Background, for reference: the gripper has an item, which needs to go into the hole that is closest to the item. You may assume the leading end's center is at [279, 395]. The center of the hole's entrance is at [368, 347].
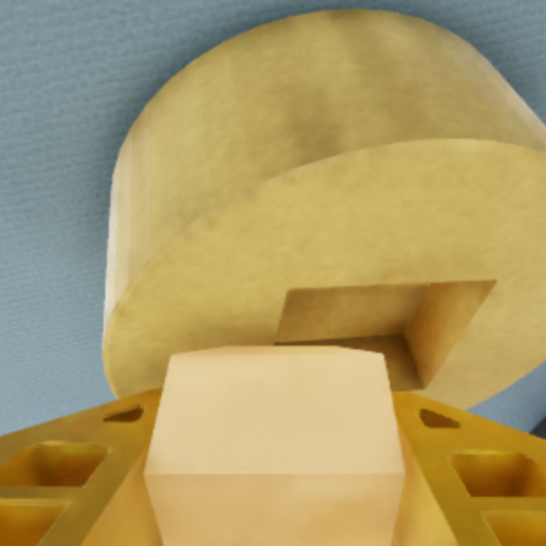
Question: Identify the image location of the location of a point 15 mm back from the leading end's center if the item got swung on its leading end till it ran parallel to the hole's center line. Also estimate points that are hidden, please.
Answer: [296, 483]

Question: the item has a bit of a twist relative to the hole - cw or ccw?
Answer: ccw

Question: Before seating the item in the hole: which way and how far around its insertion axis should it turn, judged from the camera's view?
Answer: clockwise 9°

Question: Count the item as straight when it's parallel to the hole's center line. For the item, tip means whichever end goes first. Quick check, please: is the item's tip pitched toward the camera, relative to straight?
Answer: No

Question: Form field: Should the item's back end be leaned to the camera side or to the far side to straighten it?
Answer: The back end should be leaned 13° to the far side.

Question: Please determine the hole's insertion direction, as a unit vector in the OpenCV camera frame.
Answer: [-0.19, -0.71, 0.68]

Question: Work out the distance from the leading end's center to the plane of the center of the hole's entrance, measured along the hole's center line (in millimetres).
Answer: 6 mm

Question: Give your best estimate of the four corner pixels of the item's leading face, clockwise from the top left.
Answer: [193, 341], [363, 340], [353, 441], [208, 442]

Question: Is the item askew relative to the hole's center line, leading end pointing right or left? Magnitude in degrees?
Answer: Right, 8°

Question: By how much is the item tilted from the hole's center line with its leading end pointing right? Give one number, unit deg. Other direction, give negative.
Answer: 8

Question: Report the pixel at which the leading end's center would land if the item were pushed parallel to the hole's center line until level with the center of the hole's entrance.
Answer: [274, 366]
